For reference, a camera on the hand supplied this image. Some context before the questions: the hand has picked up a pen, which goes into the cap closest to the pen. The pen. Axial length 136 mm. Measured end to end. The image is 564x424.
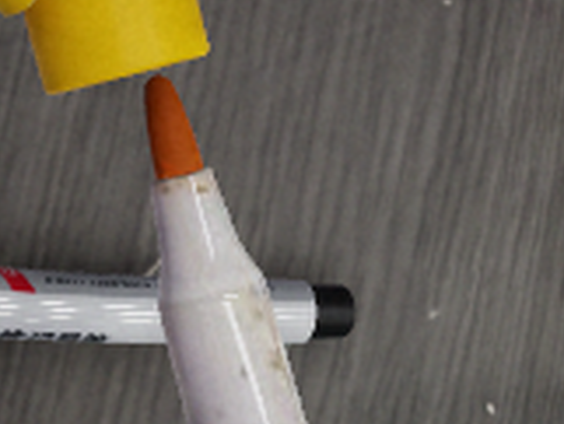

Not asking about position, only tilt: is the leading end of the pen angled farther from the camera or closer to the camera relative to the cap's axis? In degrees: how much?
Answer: 3 degrees farther
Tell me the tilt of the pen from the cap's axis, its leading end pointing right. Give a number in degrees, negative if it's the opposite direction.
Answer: 1
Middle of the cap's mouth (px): [127, 74]
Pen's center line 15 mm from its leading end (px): [206, 276]
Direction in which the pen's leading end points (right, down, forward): [-0.24, -0.96, 0.12]
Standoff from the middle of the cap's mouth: 1 mm
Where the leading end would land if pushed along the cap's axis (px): [153, 67]
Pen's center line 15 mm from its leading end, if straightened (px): [210, 273]
